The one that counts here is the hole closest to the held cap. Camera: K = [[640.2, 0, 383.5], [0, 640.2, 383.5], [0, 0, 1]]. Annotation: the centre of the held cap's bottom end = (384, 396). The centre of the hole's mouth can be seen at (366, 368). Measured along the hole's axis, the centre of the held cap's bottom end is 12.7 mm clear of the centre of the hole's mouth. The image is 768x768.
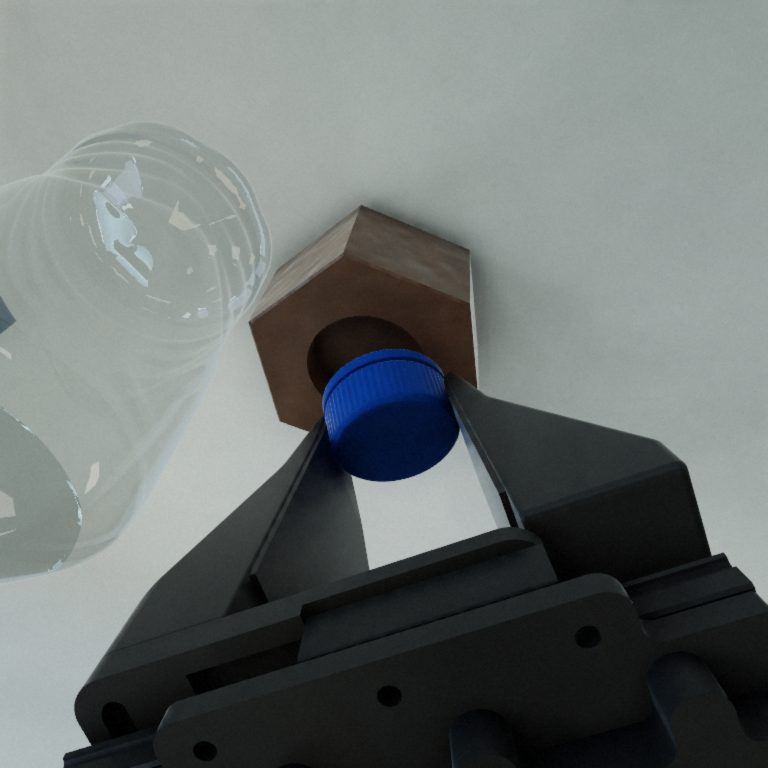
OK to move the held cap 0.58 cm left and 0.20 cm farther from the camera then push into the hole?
No. Swing the held cap's rear end 18.4° left and 5.7° closer to the camera, pivoting on its leading end. Then make that move, and push it straight in.

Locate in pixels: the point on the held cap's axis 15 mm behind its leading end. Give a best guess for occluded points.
(397, 442)

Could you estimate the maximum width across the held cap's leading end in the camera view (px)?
125 px

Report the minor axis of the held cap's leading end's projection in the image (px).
86 px

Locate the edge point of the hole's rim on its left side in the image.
(307, 356)

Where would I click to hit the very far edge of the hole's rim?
(357, 414)

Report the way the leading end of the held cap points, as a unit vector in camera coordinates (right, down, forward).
[-0.19, -0.69, 0.70]

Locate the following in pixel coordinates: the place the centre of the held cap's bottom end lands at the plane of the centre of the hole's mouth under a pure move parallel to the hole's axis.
(389, 366)

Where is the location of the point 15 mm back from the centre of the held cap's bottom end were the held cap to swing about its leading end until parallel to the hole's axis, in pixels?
(377, 436)
